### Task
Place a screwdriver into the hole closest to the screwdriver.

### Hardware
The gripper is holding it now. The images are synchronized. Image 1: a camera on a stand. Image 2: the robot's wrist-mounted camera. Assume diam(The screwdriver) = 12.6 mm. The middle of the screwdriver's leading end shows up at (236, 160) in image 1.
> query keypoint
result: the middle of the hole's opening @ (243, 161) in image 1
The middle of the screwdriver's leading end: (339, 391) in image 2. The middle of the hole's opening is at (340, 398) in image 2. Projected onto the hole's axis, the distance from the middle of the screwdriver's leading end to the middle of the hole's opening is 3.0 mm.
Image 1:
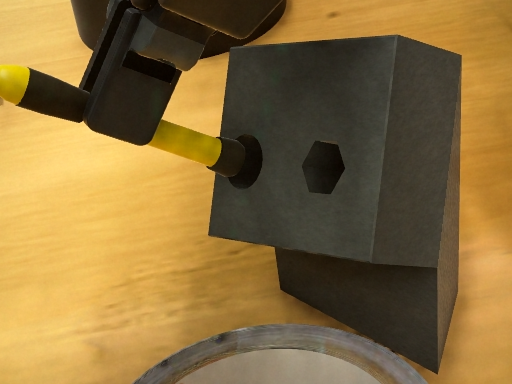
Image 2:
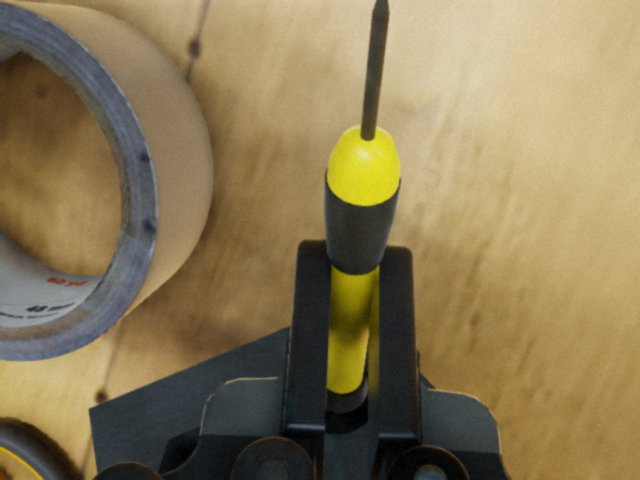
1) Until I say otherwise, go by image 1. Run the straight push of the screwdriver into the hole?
Not yet. Swing the screwdriver's tail end 9° toward the bottom of the picture and 11° to the near side, pivoting on its leading end. Then slide it straight in.
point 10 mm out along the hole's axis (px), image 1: (220, 158)
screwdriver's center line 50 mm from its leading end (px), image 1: (100, 113)
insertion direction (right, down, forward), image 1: [0.74, 0.10, 0.66]
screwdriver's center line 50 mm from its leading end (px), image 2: (352, 270)
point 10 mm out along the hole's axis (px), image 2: (332, 376)
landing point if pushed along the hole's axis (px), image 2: (342, 397)
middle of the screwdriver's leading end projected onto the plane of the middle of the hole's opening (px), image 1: (242, 161)

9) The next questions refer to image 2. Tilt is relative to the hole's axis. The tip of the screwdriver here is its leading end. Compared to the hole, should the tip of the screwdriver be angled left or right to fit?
Right.

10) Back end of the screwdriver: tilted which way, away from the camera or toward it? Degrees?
Toward the camera, 9°

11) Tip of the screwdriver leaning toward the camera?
No

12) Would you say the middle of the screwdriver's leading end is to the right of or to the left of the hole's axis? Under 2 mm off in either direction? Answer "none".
none
